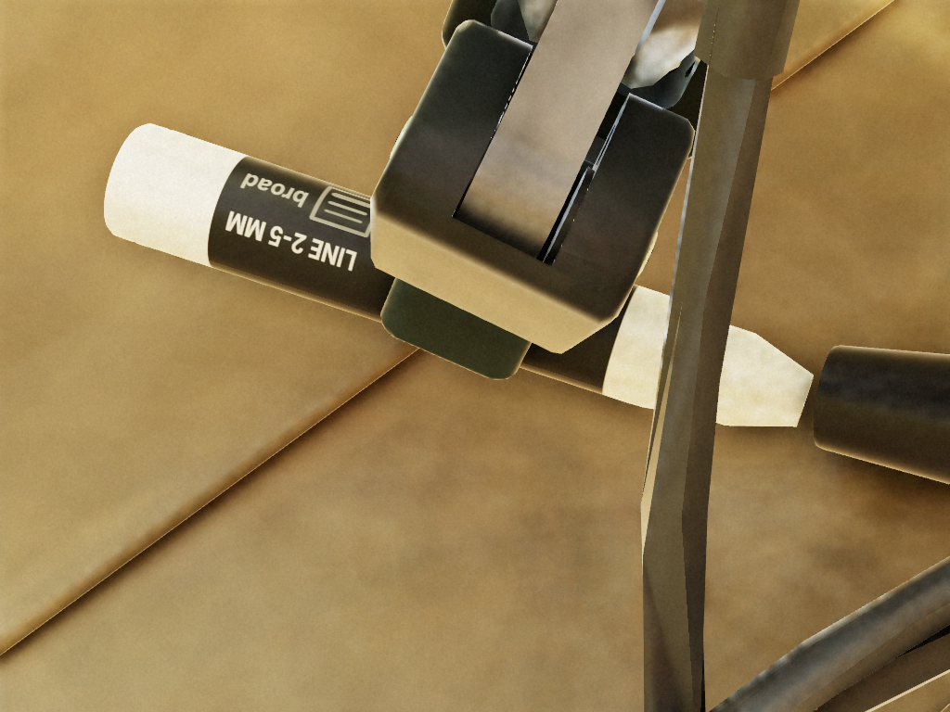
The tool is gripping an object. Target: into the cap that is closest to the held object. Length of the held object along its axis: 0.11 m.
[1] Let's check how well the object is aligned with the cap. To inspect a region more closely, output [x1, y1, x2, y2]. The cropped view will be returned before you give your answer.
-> [490, 190, 910, 610]
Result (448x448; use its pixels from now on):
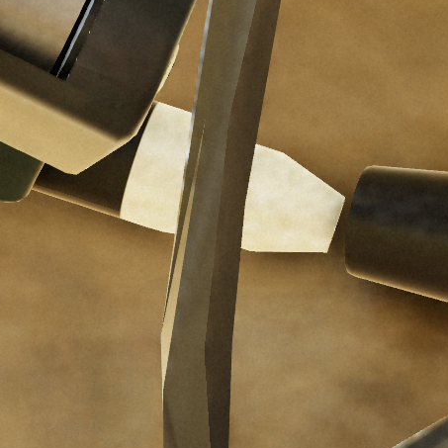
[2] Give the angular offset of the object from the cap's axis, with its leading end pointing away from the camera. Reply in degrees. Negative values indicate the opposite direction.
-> +11
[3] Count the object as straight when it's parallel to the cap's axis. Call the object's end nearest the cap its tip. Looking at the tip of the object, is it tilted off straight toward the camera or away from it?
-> Away
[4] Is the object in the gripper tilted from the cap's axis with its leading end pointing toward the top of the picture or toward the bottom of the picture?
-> Down
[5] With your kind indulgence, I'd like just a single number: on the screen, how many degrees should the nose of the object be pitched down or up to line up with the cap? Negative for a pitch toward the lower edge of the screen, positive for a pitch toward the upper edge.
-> +8°
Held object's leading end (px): [336, 224]
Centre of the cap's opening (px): [361, 220]
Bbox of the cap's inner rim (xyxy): [346, 168, 374, 272]
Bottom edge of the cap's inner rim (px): [351, 273]
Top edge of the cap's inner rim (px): [370, 167]
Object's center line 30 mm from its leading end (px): [131, 157]
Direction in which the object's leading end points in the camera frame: [0.94, 0.31, -0.17]
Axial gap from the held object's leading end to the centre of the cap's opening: 0.0036 m
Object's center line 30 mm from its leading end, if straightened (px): [131, 187]
